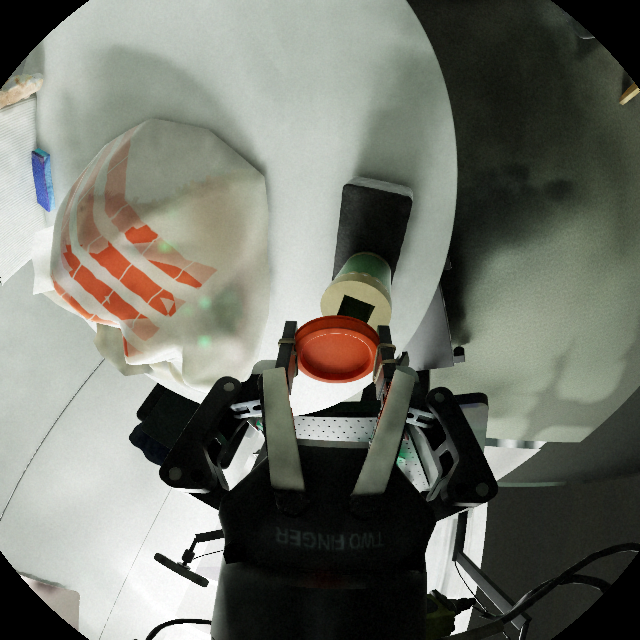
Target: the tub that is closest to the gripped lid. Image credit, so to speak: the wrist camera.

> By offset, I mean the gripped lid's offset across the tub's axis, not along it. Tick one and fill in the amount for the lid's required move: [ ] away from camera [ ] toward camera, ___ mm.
Toward camera, 6 mm

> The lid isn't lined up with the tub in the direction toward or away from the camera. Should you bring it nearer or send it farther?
Nearer

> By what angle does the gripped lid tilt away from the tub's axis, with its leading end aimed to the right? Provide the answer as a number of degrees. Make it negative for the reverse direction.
-13

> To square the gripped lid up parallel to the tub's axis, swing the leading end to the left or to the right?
right
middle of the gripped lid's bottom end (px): (336, 349)
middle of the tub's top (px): (354, 312)
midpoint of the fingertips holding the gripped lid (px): (337, 331)
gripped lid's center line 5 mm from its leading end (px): (336, 355)
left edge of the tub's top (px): (320, 300)
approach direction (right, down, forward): [0.29, -0.64, 0.71]
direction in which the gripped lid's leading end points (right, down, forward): [0.06, -0.67, 0.74]
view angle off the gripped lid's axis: 48°
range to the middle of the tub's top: 17.3 cm
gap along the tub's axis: 30 mm
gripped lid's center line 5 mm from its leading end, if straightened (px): (334, 355)
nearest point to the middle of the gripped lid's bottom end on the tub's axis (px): (344, 344)
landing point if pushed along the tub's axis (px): (347, 316)
